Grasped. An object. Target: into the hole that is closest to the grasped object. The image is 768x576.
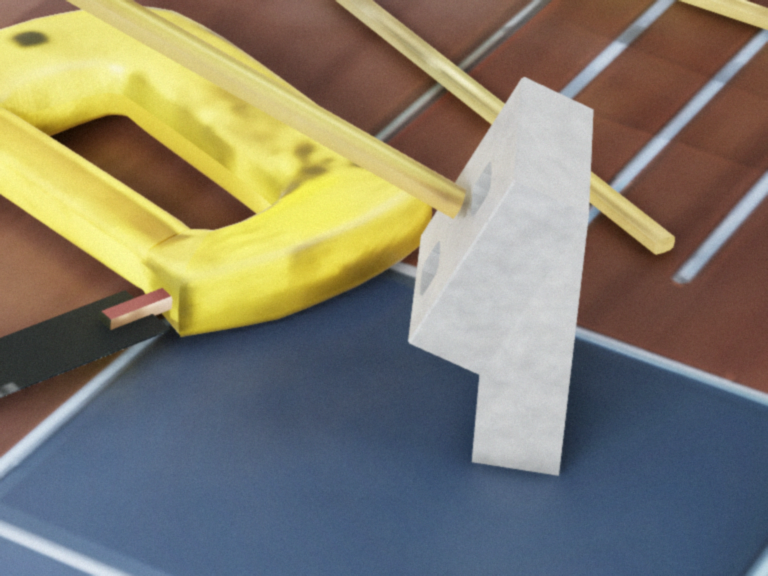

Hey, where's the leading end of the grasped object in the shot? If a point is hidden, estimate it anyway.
x=459, y=204
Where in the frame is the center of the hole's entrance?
x=481, y=189
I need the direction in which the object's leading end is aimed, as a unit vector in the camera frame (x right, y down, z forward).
[0.87, 0.48, 0.13]
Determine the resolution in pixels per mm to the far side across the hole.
1.0
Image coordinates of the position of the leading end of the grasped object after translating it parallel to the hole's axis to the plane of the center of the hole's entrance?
x=467, y=207
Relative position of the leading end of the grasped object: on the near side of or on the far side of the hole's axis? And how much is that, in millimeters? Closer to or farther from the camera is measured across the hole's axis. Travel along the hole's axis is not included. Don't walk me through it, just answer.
Far side, 5.0 mm
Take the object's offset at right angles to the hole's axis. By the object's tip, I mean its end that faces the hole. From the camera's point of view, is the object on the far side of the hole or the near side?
The far side
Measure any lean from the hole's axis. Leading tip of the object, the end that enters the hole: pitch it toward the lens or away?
Away
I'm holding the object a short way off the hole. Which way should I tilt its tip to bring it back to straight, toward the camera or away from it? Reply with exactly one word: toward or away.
away
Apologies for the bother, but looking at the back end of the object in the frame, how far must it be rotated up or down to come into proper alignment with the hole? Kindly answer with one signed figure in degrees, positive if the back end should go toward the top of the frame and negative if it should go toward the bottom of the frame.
-5°
